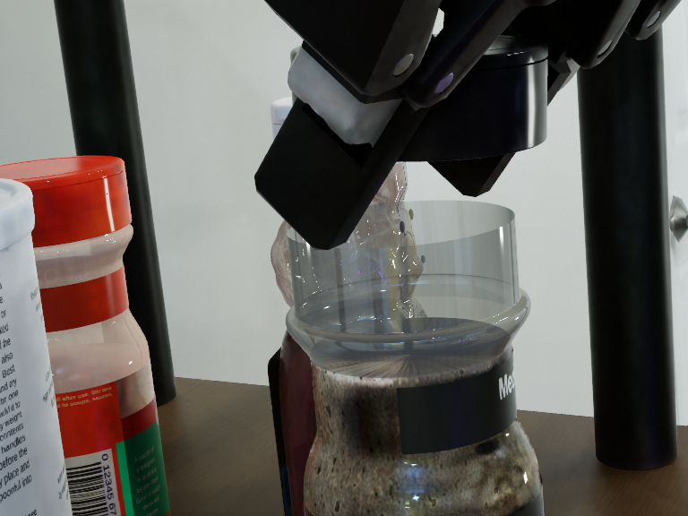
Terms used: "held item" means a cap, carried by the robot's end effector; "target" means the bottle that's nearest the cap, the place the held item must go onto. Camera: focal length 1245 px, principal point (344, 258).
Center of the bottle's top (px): (406, 301)
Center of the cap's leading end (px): (419, 138)
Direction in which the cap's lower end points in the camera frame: [0.03, 0.97, 0.26]
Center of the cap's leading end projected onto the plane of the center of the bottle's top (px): (431, 299)
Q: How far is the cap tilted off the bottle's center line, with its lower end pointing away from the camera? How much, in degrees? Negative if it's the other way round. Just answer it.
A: 2
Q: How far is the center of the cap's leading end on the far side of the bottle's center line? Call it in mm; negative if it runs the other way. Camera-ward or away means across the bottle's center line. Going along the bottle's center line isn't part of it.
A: 0.5
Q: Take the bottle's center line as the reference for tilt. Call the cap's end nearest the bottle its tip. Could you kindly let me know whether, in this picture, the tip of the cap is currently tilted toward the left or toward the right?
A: The tip is tilted toward the left.
